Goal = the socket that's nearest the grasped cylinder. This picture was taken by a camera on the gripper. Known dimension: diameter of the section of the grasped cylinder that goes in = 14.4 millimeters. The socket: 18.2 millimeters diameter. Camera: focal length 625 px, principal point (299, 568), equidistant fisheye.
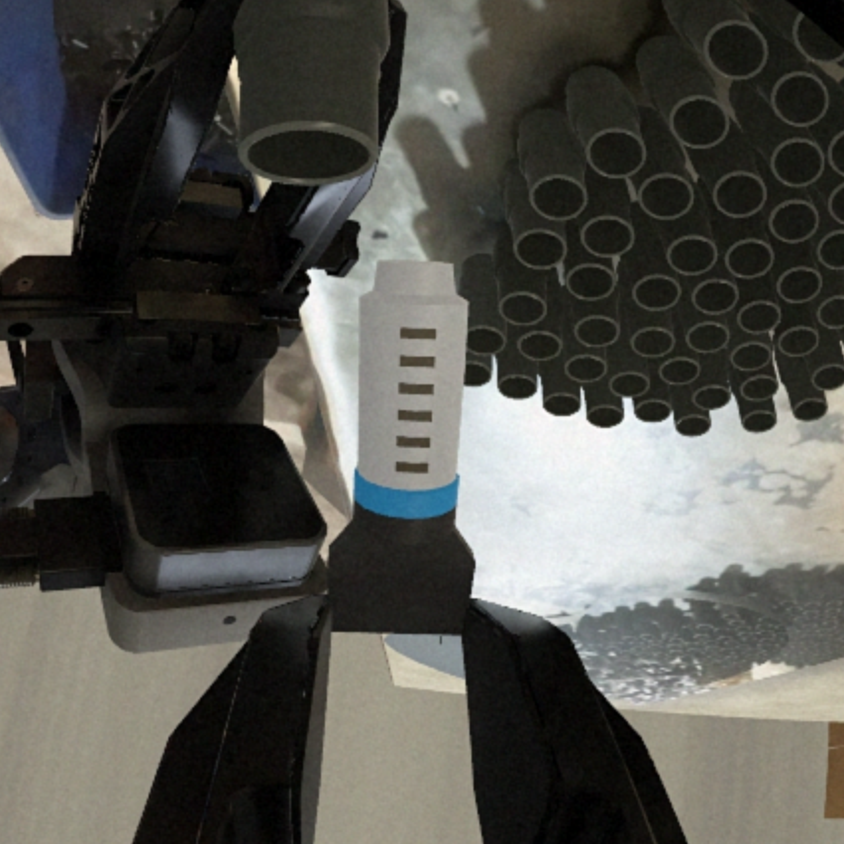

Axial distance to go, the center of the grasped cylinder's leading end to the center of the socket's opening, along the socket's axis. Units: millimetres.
19 mm
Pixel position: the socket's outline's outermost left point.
(246, 162)
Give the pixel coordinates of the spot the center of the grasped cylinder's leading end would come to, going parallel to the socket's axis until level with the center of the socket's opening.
(410, 135)
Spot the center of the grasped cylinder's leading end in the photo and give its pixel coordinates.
(415, 261)
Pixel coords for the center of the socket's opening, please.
(308, 159)
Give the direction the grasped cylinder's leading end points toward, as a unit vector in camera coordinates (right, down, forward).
[-0.02, -0.86, -0.51]
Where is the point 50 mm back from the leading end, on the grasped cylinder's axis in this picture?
(399, 586)
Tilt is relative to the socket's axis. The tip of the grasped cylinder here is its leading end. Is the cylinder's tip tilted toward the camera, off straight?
Yes.
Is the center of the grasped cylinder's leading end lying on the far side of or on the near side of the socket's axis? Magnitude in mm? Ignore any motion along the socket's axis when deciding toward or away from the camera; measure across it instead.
Near side, 8 mm
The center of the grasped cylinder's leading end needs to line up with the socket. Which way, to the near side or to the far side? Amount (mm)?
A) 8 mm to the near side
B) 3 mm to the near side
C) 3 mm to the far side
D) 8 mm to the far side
D
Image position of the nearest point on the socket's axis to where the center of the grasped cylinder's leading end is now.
(307, 276)
